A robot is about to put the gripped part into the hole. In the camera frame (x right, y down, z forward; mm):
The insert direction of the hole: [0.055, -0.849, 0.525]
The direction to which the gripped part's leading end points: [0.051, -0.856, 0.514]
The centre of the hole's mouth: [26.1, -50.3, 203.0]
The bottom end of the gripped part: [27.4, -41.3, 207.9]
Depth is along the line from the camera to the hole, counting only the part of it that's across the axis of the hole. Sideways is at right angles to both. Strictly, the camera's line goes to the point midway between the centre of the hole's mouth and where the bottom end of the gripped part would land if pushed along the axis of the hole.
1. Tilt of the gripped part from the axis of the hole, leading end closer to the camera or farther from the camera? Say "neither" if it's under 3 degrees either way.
neither
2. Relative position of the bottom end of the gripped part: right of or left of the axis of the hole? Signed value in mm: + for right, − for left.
+0.5
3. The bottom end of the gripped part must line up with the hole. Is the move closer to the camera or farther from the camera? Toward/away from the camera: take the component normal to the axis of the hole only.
Closer
